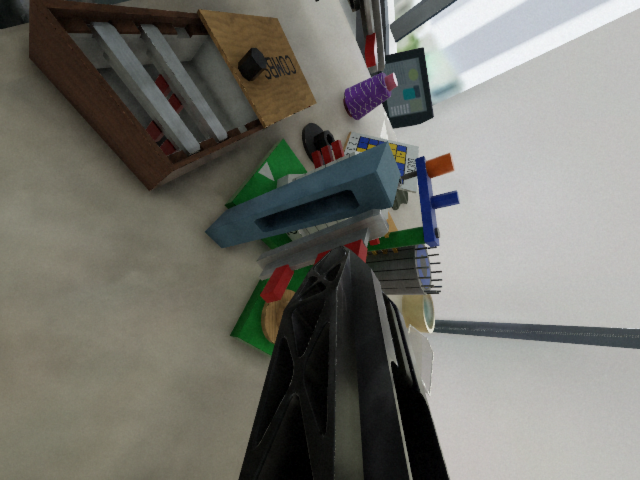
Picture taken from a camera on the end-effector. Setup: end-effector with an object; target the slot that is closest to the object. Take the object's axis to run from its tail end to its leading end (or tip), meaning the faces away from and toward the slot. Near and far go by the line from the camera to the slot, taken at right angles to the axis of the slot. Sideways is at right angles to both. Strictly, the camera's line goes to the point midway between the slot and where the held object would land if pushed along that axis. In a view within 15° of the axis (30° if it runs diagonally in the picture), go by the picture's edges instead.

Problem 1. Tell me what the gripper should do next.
Swing the object's tail end 12° further from the camera, pivoting on its leading end. Roll it 3° clockwise, as seen from its tail end. Shift the object 16.7 mm to the left and 8.9 mm further from the camera. Then push it straight in.
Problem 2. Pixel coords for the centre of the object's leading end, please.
(315, 242)
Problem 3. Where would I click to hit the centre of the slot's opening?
(298, 214)
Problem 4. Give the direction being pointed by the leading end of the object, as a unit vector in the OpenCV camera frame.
[0.25, -0.59, 0.77]
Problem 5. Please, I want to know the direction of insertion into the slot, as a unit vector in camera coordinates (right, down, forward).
[0.35, -0.69, 0.63]
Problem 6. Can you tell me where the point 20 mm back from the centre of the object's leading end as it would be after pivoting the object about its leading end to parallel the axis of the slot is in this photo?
(300, 270)
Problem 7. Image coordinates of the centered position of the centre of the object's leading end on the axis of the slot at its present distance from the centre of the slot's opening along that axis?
(285, 235)
